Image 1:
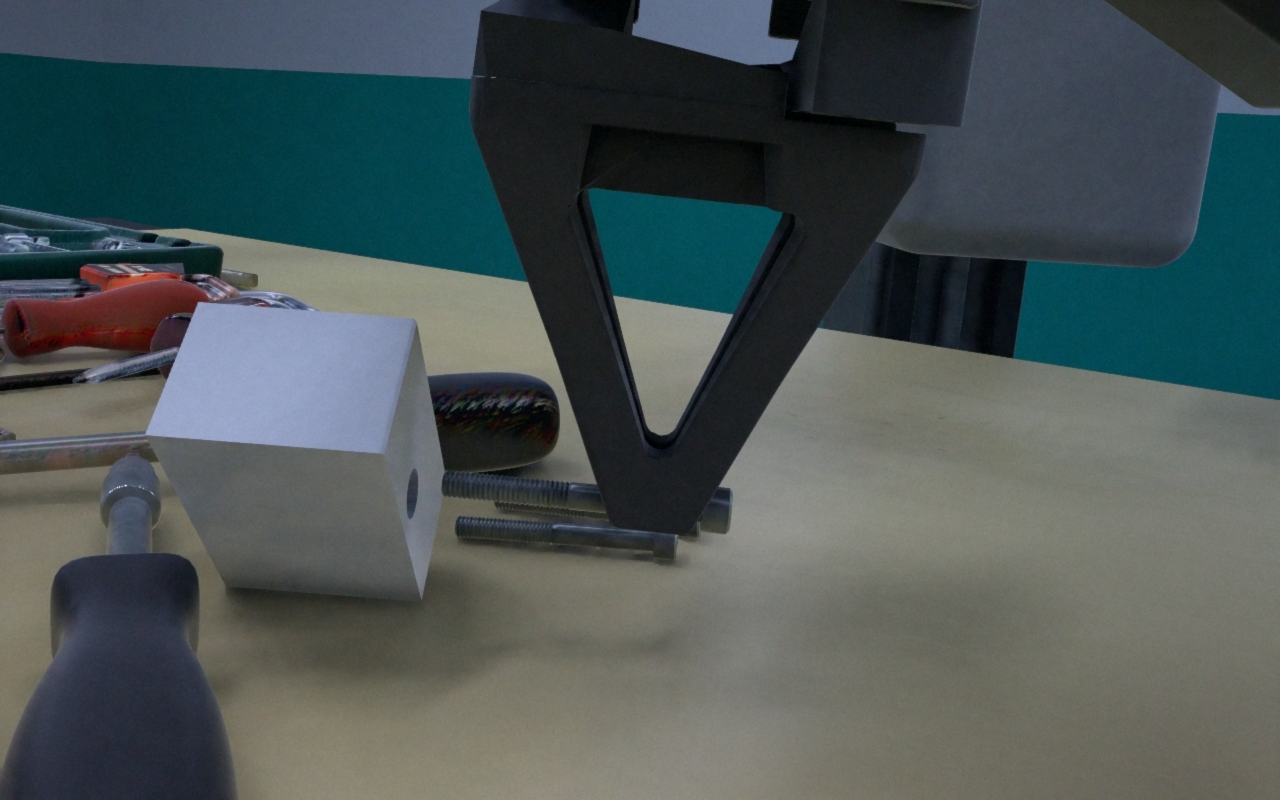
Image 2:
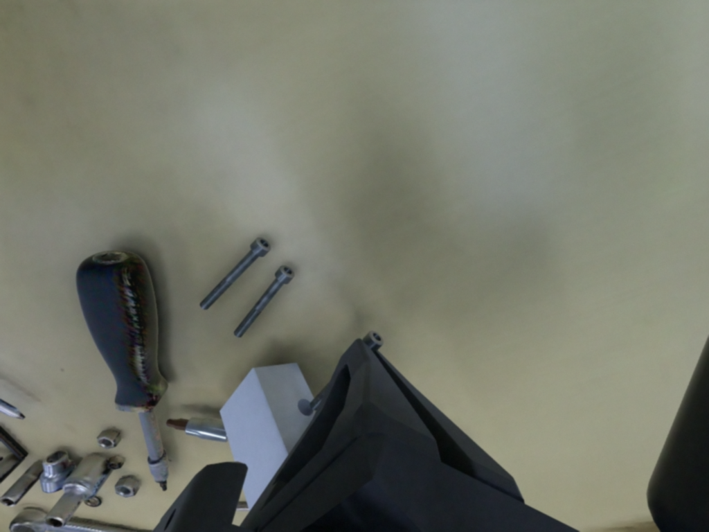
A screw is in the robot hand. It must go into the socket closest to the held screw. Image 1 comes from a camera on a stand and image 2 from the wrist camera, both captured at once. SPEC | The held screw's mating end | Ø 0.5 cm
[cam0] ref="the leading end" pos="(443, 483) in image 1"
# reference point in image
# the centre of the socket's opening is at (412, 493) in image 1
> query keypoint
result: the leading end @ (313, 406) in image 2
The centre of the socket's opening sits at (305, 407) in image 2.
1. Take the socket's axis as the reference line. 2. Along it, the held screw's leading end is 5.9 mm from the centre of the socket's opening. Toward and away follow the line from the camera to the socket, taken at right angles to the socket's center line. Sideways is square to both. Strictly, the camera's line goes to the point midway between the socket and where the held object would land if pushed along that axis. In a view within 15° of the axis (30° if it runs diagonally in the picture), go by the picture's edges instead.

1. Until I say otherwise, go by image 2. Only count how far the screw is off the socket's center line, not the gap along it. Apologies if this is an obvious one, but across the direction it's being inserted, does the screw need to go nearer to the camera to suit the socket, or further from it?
further
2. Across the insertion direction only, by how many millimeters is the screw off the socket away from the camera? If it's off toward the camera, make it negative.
-1.9 mm
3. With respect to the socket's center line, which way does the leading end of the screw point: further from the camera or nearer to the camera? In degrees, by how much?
nearer, 1°
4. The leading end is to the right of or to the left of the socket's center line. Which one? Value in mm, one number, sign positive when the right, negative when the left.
+2.6
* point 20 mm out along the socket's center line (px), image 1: (522, 502)
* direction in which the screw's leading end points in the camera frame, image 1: [-1.00, -0.10, 0.01]
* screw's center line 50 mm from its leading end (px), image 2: (374, 339)
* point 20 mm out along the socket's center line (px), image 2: (327, 383)
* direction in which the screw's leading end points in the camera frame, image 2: [-0.59, 0.74, 0.33]
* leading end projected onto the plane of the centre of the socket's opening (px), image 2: (307, 413)
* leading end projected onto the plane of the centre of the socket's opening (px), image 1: (411, 480)
